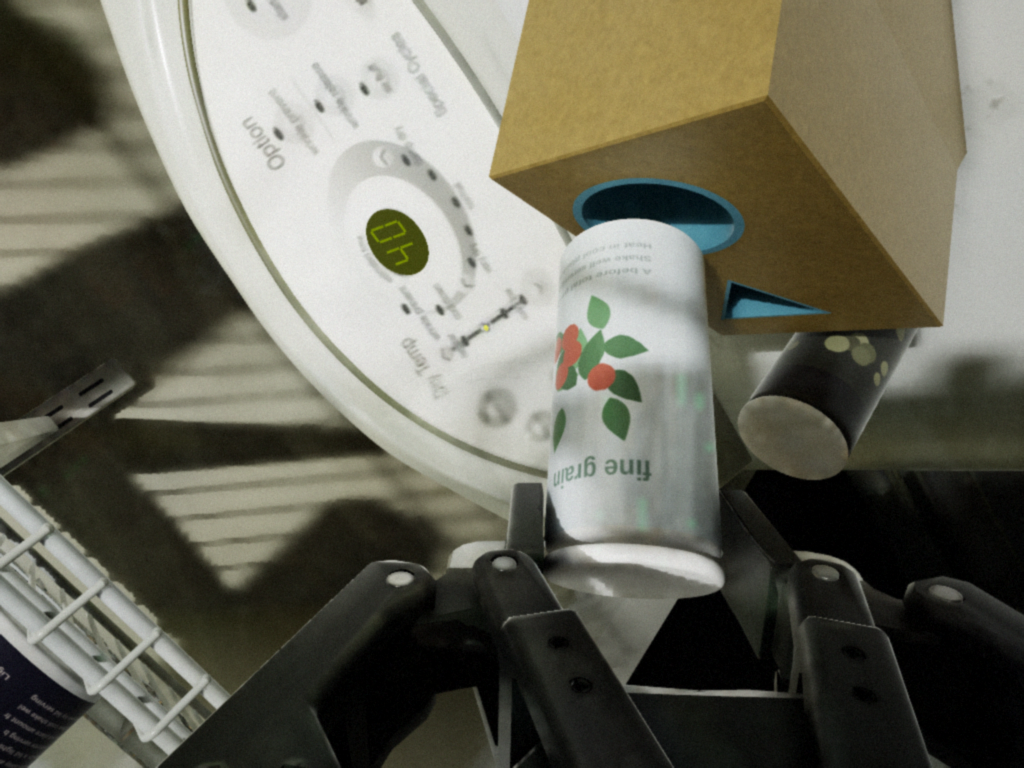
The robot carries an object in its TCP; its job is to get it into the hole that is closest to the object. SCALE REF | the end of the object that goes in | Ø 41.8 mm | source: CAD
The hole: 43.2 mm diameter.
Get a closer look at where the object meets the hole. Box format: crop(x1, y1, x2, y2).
crop(250, 10, 860, 620)
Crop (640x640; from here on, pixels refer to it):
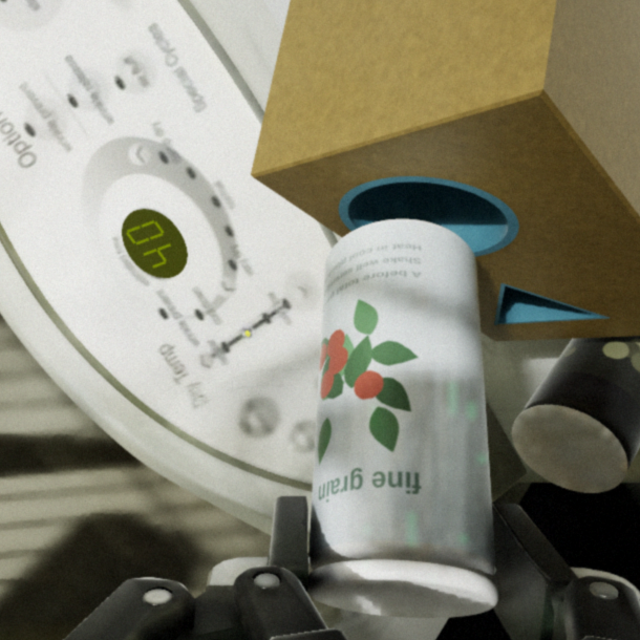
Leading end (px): (399, 264)
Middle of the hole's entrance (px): (426, 222)
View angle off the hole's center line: 65 degrees
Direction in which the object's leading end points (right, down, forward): [0.09, -0.89, 0.45]
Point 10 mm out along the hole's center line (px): (420, 256)
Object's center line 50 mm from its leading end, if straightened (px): (367, 440)
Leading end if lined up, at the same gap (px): (419, 261)
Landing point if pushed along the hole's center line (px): (406, 226)

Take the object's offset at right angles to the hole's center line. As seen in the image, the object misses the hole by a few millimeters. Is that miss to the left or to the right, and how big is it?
To the left, 5 mm

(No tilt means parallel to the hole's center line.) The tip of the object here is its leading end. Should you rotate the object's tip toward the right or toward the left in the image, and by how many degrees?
Toward the right, 8°

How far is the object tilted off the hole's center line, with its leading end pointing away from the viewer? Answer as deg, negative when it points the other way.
+15

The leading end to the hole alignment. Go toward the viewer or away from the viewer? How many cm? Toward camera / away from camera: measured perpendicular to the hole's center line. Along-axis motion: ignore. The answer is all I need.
Toward, 0.4 cm
